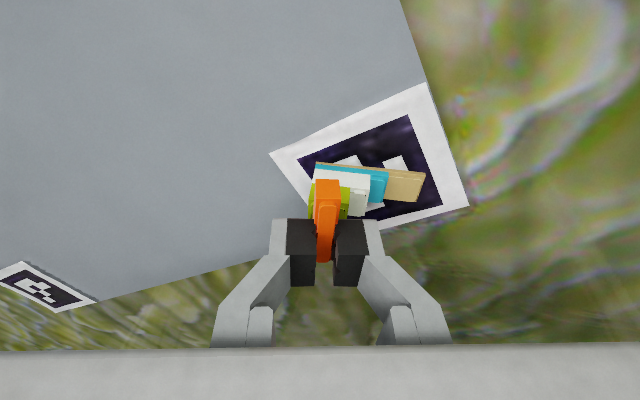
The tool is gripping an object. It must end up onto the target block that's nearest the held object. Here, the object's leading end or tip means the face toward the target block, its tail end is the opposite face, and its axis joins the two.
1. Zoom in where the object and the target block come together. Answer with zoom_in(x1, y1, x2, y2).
zoom_in(270, 150, 390, 270)
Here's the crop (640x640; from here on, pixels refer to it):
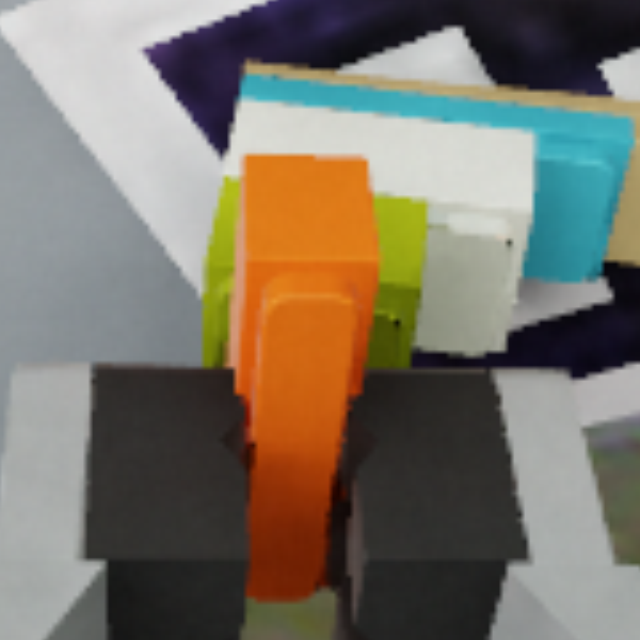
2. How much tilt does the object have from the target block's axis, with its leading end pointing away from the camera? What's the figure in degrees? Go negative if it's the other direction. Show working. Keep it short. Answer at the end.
Leading end at (286,334)
10 mm back along its center line: (293,446)
If it were straight, that would be at (267,446)
The difference has a component of 2.4 px nearer to the camera
At about 10.11 px/mm, that's 2.4 / 10.11 = 0.2 mm
Its tail end leans asin(0.2 / 10) = 1° that way, so its leading end points further from the camera
So: 1
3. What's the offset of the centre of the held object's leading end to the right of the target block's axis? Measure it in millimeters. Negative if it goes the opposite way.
-1.6
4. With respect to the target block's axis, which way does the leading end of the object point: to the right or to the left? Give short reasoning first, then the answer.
Leading end at (286,334)
10 mm back along its center line: (293,446)
If it were straight, that would be at (267,446)
The difference has a component of 25.3 px to the right
At about 15.7 px/mm, that's 25.3 / 15.7 = 1.6 mm
Its tail end leans asin(1.6 / 10) = 9° that way, so its leading end points to the left
So: Left
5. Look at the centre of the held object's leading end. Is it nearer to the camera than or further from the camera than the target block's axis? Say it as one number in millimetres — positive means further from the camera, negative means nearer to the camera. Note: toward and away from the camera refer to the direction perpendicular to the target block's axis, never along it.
-8.8
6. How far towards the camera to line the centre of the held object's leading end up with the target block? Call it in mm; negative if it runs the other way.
-8.8
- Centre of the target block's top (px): (303,367)
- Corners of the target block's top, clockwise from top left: (213,289), (406,313), (387,439), (209,417)
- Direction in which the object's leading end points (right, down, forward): [-0.04, -0.68, 0.73]
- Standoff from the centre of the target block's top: 5.4 mm
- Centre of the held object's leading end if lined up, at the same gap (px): (294,421)
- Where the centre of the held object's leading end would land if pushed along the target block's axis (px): (295,280)
